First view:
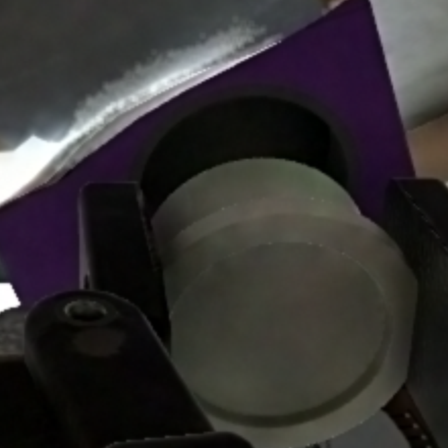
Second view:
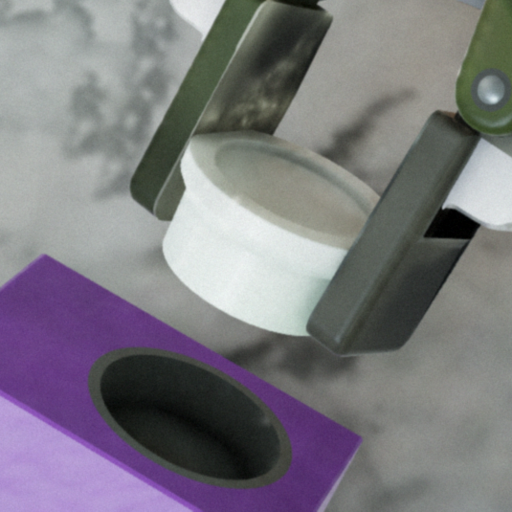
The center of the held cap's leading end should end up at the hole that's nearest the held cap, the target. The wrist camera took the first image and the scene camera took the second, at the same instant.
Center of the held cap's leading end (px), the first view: (252, 255)
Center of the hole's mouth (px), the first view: (244, 187)
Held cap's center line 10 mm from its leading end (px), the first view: (267, 302)
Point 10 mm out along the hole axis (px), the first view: (257, 227)
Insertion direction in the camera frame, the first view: [-0.05, -0.46, 0.88]
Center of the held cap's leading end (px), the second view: (249, 280)
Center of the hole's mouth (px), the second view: (190, 415)
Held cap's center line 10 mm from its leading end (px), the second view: (276, 225)
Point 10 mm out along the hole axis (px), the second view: (216, 363)
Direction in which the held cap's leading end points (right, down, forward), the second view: [-0.37, 0.84, 0.41]
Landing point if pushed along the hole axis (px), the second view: (192, 396)
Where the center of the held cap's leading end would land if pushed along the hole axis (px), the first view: (222, 161)
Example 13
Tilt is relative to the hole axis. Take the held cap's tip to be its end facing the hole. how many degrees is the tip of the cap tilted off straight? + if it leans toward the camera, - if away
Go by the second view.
+2°
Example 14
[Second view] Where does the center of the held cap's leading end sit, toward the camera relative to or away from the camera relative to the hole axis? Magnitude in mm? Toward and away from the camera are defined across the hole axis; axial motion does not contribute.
5.4 mm away
